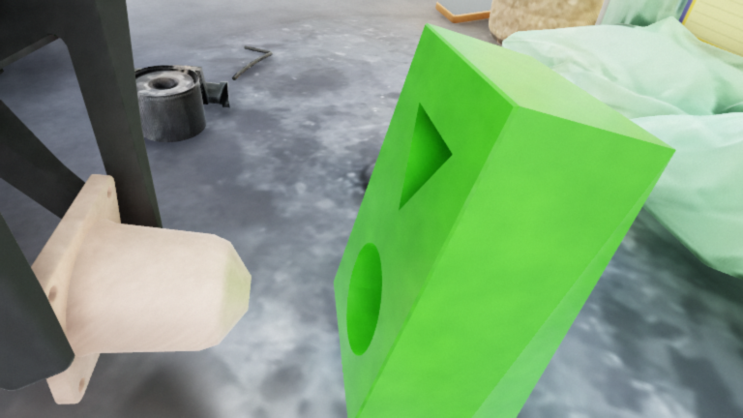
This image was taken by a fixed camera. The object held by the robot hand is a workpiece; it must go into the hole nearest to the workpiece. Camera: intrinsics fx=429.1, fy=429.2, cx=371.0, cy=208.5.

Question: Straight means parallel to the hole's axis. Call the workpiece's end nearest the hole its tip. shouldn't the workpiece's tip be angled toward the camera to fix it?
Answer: no
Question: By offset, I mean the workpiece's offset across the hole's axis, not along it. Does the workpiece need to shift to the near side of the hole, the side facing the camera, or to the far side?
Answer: near
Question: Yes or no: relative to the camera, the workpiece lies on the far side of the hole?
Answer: Yes
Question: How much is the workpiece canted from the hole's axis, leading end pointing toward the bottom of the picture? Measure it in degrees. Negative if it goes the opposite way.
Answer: -3
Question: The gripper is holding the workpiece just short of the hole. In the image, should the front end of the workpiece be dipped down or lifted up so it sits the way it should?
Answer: down
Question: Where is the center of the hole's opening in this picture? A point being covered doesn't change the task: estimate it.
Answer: [362, 297]
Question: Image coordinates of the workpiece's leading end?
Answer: [249, 293]
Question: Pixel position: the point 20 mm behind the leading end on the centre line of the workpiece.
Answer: [171, 289]
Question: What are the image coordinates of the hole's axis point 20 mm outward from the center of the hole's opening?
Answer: [294, 289]
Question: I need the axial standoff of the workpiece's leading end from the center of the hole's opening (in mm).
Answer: 32.0 mm
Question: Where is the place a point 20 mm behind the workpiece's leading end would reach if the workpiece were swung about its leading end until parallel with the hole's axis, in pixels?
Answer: [171, 284]
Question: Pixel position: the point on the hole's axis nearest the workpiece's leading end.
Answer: [251, 284]
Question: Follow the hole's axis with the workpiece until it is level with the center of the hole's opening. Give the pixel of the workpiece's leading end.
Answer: [360, 304]
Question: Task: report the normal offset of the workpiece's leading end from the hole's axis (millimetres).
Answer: 2.8 mm
